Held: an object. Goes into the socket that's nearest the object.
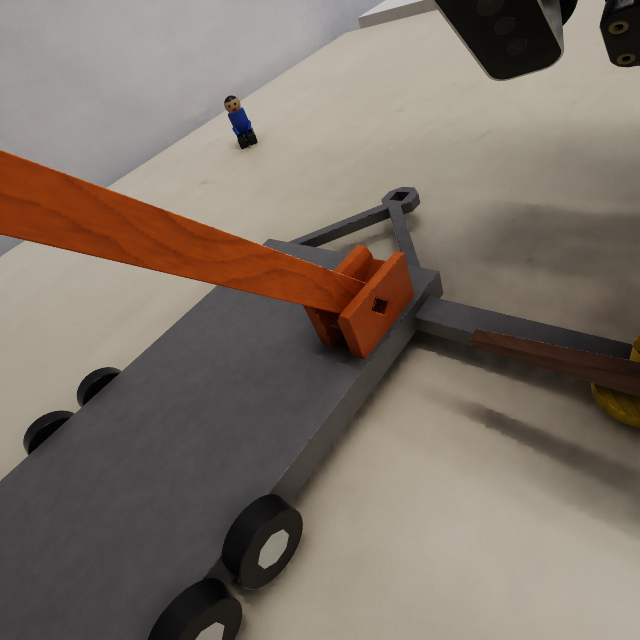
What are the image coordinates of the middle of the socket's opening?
(381, 306)
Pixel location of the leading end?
(474, 338)
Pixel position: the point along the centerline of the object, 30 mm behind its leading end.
(597, 369)
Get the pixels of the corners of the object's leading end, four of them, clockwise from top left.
(475, 327), (479, 337), (474, 348), (469, 339)
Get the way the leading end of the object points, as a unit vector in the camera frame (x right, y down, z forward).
[-0.67, -0.20, 0.71]
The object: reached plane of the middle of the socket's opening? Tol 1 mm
no
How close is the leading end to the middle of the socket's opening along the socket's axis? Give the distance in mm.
32.0 mm
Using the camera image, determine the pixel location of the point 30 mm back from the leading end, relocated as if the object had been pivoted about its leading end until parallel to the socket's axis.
(598, 374)
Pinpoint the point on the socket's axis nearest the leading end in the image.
(475, 332)
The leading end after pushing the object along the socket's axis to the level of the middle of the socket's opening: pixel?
(380, 311)
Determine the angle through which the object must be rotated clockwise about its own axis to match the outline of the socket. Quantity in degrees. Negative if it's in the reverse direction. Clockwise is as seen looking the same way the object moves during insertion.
-26
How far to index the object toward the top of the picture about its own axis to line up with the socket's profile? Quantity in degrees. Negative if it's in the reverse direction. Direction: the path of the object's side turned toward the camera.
-26
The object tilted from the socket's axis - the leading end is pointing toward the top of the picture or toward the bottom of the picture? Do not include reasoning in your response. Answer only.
down
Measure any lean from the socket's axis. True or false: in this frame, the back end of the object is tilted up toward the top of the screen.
True
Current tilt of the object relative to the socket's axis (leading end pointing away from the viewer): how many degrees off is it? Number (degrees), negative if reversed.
7
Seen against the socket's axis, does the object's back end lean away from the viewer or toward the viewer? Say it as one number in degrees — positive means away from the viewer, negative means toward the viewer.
-7
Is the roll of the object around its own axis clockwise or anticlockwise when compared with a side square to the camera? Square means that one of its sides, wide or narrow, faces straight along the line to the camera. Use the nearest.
clockwise
